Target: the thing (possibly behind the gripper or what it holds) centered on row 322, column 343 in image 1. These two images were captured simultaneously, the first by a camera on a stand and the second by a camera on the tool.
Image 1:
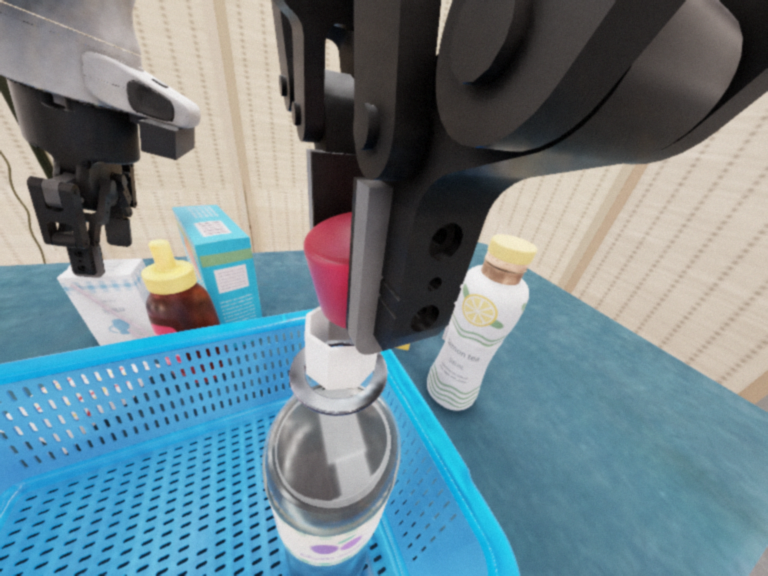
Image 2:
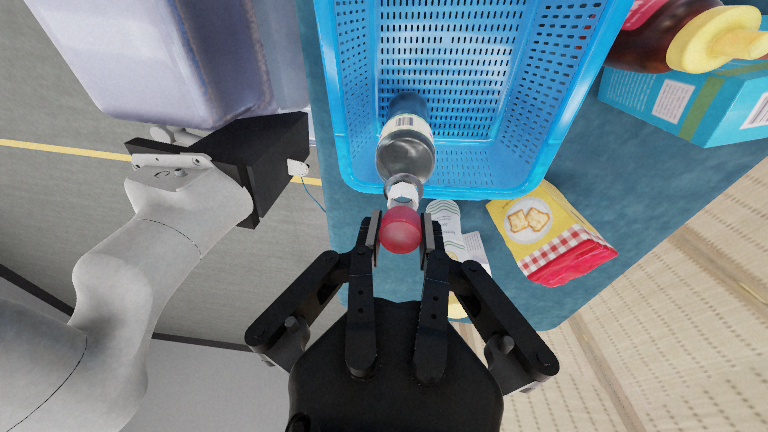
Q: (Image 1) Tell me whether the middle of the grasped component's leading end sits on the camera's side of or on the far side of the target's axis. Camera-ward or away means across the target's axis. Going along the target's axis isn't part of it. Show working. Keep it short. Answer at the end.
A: Image 1: leading end at (368, 293), target at (343, 322)
Image 2: leading end at (401, 222), target at (402, 207)
Let g be the gap along the axis, d the offset away from image 1's camera, and s the offset to the right in image 1
s ≈ 6.9 mm
In image 1 it looks 9.1 mm out along the axis: 0.75 g + 0.66 d - 0.04 s = 9.1
In image 2 it looks -0.3 mm across the axis (right is positive): 0.91 d - 0.42 s = -0.3
Solving: g = 10.0 mm, d = 2.9 mm
Final answer: far side

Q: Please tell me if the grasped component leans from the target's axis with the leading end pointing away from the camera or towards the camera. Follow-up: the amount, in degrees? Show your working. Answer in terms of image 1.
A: Leading end at (368, 293)
10 mm back along its center line: (365, 266)
If it were straight, that would be at (372, 264)
The difference has a component of 1.7 px towards the camera
At about 1.68 px/mm, that's 1.7 / 1.68 = 1.0 mm
Its tail end leans asin(1.0 / 10) = 6° that way, so its leading end points away from the camera
Final answer: 6 degrees away

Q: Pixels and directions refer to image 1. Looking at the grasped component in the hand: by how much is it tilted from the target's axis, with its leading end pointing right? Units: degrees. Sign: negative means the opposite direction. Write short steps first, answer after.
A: Leading end at (368, 293)
10 mm back along its center line: (365, 266)
If it were straight, that would be at (372, 264)
The difference has a component of 7.0 px left
At about 3.56 px/mm, that's 7.0 / 3.56 = 2.0 mm
Its tail end leans asin(2.0 / 10) = 12° that way, so its leading end points right
Final answer: 12
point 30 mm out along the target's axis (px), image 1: (349, 231)
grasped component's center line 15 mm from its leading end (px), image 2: (400, 233)
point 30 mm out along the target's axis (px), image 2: (400, 234)
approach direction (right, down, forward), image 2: [0.09, -0.65, 0.75]
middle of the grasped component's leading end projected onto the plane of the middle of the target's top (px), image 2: (401, 214)
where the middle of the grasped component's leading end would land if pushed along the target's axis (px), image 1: (365, 318)

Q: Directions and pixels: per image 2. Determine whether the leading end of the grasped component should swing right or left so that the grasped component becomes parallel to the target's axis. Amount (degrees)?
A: 1 degree left
